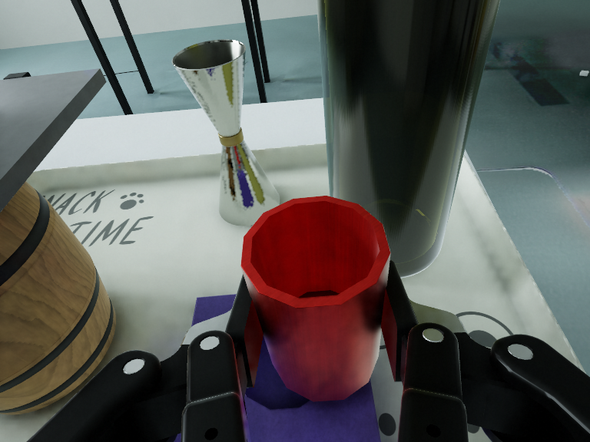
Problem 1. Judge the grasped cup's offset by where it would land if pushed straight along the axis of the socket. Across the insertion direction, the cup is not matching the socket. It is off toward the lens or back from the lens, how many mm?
Toward the lens, 4 mm.

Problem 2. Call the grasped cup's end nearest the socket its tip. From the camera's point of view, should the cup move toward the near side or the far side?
Toward the far side.

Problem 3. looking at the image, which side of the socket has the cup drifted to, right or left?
right

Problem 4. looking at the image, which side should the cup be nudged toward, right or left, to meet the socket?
left

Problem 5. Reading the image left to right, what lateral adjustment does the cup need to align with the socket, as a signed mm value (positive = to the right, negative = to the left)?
-18 mm
